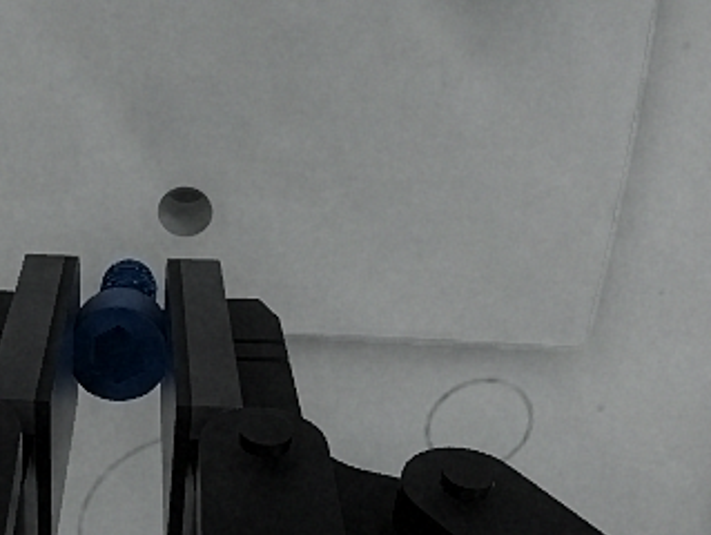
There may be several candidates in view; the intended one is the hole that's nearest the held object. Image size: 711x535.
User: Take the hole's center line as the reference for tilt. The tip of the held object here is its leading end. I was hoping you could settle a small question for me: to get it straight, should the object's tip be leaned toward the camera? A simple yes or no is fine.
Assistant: Yes
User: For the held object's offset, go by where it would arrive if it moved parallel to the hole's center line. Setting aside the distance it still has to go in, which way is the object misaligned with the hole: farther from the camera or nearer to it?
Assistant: Farther
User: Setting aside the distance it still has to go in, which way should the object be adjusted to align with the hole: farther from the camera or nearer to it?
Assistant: Nearer
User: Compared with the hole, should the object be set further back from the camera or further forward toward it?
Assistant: Further forward
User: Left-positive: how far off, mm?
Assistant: 7.7 mm
